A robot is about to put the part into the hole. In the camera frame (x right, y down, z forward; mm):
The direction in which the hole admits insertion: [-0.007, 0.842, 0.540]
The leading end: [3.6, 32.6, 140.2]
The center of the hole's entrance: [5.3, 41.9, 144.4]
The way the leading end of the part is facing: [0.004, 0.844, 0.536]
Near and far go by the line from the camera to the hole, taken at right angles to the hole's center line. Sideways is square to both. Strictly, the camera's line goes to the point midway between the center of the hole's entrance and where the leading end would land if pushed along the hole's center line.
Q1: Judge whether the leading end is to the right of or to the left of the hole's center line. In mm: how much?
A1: 1.8 mm left

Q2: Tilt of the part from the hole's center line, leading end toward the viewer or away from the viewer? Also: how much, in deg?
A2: 0°

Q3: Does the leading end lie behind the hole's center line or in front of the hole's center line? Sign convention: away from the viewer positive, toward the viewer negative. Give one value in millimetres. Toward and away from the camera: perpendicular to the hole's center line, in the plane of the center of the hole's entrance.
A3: +1.5
